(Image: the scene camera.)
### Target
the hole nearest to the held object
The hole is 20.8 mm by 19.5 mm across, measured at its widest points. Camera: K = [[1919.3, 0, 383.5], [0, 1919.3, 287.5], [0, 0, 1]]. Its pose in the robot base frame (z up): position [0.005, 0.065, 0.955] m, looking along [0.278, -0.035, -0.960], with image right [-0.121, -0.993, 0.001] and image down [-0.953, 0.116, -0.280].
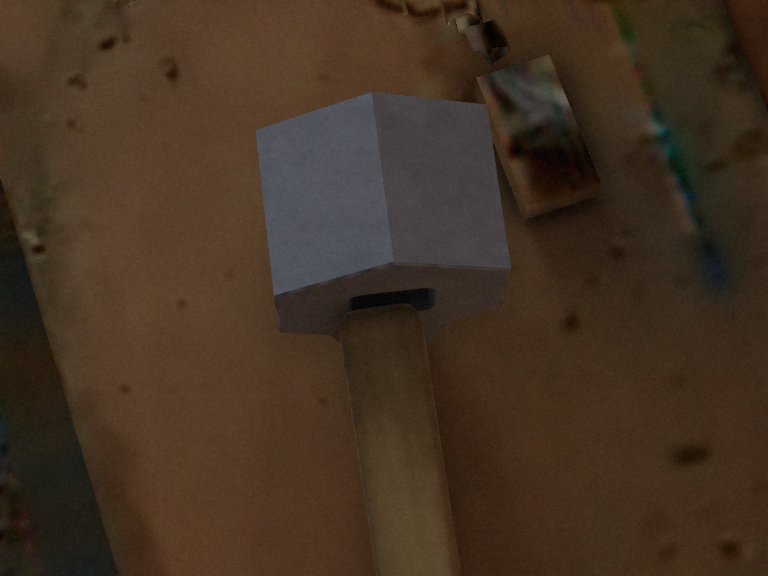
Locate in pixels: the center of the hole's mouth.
x=392, y=303
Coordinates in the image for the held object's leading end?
x=378, y=318
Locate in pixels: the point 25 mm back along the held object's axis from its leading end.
x=394, y=417
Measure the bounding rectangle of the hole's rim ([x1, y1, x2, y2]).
[347, 286, 437, 319]
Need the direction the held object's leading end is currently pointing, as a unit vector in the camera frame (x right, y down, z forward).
[-0.14, -0.91, 0.39]
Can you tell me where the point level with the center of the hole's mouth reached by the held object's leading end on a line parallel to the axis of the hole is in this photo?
x=377, y=311
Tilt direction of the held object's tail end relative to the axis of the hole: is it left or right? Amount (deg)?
1.5 degrees right
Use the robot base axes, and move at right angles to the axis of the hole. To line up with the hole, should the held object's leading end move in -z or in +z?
+z
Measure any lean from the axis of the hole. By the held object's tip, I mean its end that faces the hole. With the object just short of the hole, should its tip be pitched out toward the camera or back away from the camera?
Out toward the camera
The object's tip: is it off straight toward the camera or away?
Away, by 6.6°.
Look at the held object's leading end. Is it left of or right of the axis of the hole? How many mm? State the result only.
3.6 mm left
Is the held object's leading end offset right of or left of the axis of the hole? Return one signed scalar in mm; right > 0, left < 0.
-3.6
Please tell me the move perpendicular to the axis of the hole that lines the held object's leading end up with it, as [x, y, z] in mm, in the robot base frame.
[0.0, -3.4, 5.7]
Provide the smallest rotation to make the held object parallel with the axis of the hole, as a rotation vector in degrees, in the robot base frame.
[0, -7, -1]
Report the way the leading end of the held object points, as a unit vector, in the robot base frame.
[0.99, 0.02, -0.12]
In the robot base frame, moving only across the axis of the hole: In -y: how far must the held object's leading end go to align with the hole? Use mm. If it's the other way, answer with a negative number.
+3.4
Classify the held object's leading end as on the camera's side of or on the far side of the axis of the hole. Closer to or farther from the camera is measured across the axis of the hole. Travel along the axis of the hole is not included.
far side
